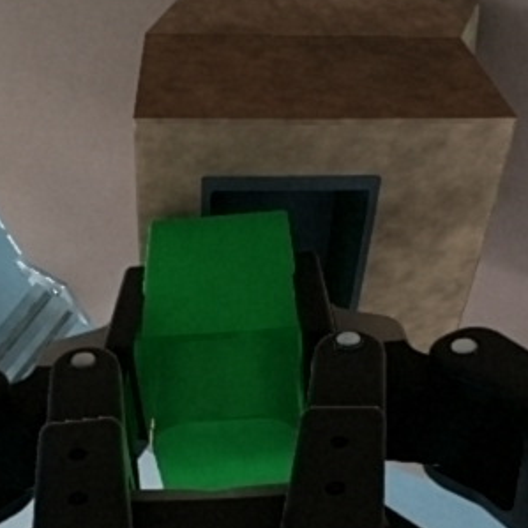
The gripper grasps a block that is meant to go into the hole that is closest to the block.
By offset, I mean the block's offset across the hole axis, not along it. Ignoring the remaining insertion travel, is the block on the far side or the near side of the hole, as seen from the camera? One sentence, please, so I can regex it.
It is on the far side.

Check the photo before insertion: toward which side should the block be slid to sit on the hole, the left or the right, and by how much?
The right, 13 mm

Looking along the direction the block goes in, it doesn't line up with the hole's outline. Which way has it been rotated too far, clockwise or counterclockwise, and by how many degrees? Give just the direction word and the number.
counterclockwise 6

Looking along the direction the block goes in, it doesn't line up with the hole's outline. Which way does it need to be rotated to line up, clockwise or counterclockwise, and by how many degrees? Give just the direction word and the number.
clockwise 6

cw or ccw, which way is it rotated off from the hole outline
ccw
